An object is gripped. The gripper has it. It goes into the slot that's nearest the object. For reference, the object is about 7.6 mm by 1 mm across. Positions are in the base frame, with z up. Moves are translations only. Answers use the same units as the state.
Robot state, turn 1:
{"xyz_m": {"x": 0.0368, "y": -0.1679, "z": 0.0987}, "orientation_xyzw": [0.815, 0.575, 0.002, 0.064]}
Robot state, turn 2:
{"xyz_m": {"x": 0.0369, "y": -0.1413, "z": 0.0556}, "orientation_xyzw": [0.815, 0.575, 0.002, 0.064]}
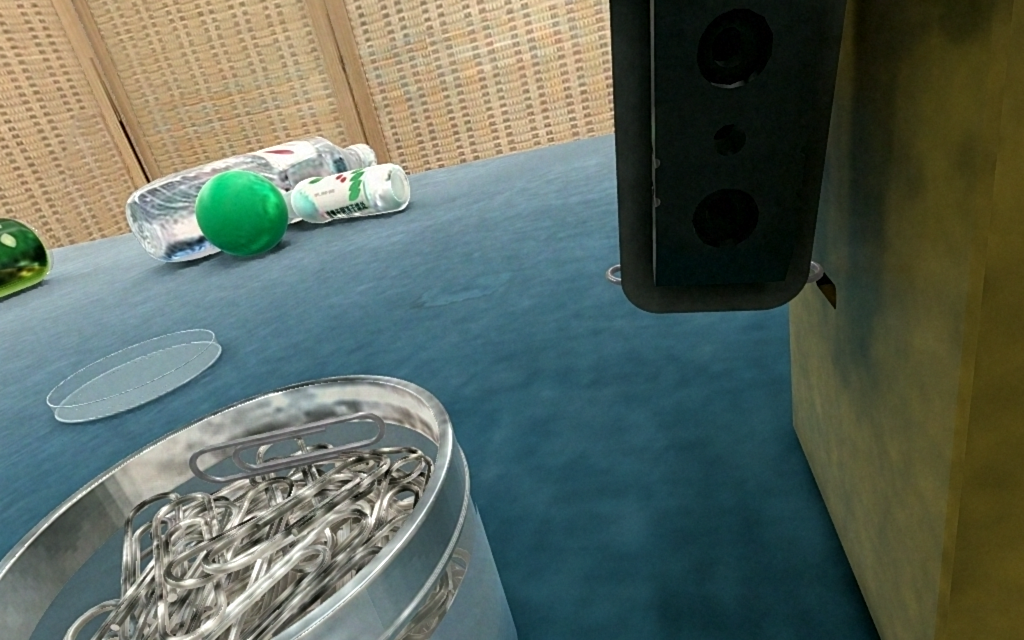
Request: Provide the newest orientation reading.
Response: [0.815, 0.575, 0.002, 0.064]
